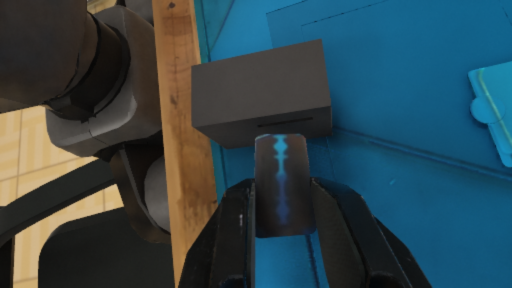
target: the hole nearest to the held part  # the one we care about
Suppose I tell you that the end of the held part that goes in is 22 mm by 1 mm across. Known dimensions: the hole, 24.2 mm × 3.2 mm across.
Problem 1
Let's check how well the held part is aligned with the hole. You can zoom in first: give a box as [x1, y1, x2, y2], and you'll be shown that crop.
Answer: [170, 40, 370, 240]
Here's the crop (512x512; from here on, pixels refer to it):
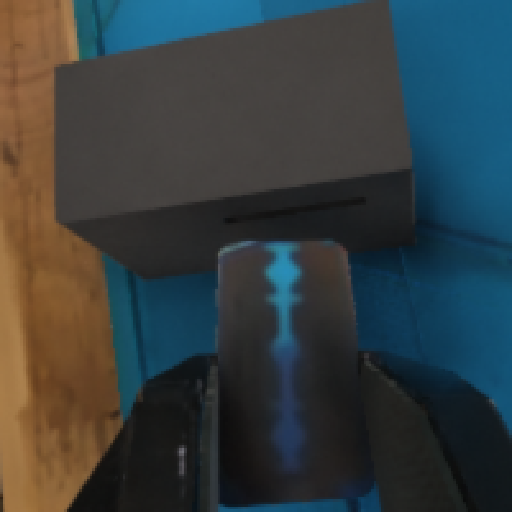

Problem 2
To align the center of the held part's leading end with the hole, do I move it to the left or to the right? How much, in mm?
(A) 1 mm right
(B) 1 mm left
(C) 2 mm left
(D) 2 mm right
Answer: D

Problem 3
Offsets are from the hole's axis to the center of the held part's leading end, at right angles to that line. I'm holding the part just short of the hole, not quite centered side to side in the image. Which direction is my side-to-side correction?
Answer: Rightward.

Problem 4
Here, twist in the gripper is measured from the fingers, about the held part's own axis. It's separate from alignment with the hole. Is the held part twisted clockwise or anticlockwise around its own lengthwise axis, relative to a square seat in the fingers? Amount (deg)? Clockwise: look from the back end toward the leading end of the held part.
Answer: 1° anticlockwise

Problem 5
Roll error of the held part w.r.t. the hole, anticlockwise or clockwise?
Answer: Clockwise

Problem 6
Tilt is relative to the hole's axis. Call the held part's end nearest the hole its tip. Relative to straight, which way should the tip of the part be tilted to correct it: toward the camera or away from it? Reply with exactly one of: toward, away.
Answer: toward

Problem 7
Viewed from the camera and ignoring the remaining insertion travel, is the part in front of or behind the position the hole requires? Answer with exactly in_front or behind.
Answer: in_front
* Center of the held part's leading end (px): (282, 240)
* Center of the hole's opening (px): (293, 210)
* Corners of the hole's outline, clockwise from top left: (222, 218), (364, 196), (366, 203), (226, 224)
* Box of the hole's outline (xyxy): [222, 196, 366, 224]
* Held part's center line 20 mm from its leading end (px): (286, 360)
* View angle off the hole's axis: 70°
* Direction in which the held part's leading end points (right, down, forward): [0.00, -0.91, 0.42]
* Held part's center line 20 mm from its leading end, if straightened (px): (293, 364)
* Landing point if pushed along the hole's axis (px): (278, 201)
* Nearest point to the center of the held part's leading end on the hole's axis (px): (297, 248)
